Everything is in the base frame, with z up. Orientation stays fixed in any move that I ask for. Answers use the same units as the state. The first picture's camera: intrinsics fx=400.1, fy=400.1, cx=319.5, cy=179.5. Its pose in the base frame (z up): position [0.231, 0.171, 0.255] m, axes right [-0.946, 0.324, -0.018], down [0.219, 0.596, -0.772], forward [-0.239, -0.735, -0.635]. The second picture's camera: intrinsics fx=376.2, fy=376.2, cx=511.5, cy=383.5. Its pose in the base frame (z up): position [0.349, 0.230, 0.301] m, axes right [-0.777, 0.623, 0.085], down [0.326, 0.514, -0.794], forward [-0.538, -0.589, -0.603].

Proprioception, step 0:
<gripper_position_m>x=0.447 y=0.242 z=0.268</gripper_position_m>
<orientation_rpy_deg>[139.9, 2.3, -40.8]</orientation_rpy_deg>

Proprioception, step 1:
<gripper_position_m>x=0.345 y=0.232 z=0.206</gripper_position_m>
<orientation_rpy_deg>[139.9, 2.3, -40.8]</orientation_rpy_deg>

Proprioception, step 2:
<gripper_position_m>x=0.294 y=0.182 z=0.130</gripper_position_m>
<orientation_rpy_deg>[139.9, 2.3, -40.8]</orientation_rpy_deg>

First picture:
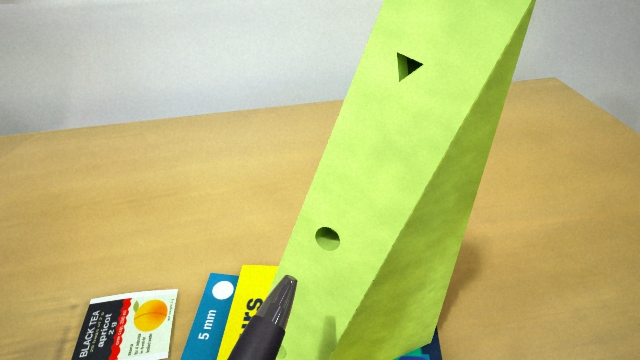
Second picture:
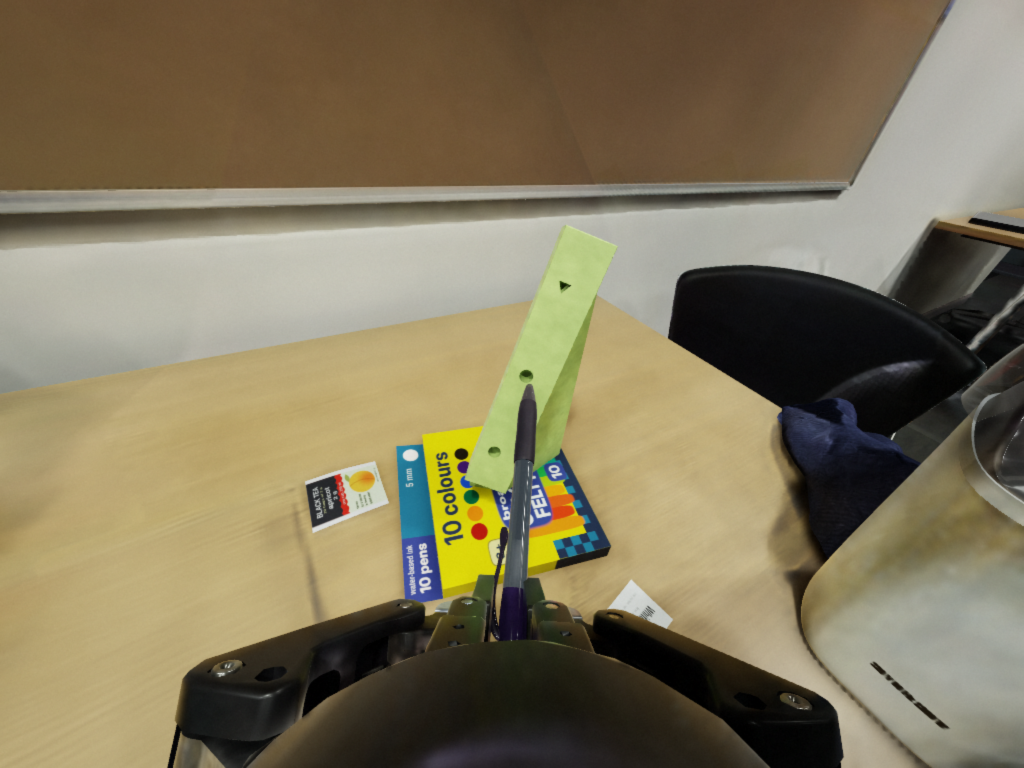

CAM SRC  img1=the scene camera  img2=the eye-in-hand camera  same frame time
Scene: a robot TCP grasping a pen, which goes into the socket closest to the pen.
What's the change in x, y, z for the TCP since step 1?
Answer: x=-0.051 y=-0.050 z=-0.076

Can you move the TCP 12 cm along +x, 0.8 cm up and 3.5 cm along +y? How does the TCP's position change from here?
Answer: x=0.120 y=0.035 z=0.008

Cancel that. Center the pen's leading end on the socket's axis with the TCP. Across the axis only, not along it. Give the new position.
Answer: x=0.296 y=0.182 z=0.125
